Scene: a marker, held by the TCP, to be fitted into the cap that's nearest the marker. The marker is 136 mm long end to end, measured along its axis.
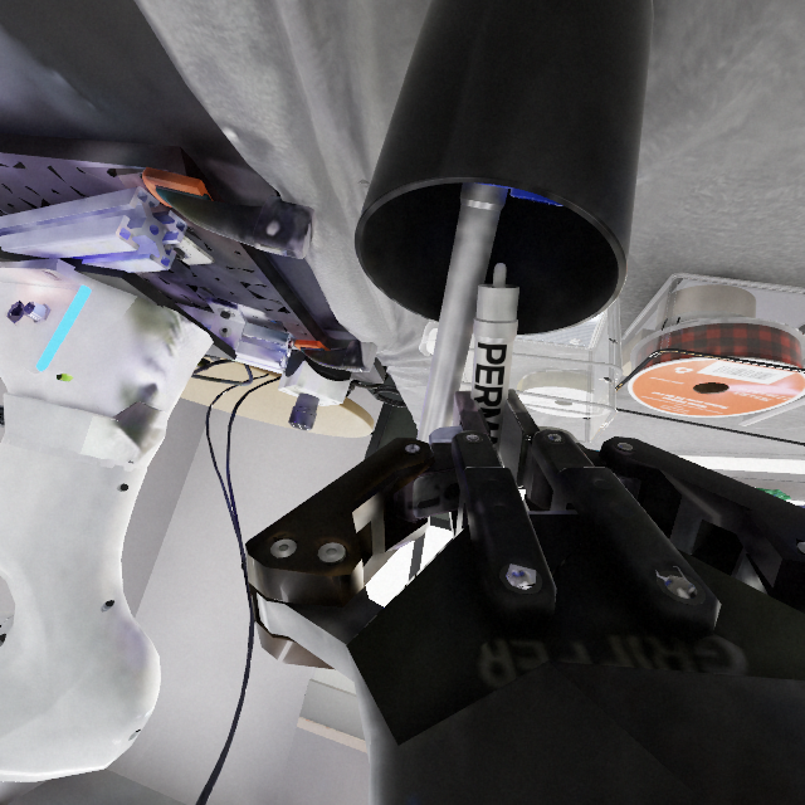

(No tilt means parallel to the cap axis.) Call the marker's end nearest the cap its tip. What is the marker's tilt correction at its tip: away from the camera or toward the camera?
The tip needs 2.4° toward the camera.
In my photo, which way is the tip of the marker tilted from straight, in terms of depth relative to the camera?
Away from the camera
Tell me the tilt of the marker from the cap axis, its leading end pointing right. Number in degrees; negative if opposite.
-11.1
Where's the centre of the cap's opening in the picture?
(536, 201)
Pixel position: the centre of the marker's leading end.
(500, 262)
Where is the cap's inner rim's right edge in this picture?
(559, 205)
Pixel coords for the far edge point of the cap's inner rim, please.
(535, 201)
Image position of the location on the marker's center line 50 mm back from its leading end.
(488, 401)
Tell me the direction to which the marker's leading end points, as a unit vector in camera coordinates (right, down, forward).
[0.01, -0.93, -0.37]
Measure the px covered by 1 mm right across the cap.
3.1
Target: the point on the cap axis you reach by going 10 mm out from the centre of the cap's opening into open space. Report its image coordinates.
(526, 232)
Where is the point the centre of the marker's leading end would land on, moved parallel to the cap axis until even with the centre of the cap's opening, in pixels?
(519, 196)
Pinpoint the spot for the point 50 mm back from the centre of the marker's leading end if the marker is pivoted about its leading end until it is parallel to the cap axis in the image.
(463, 395)
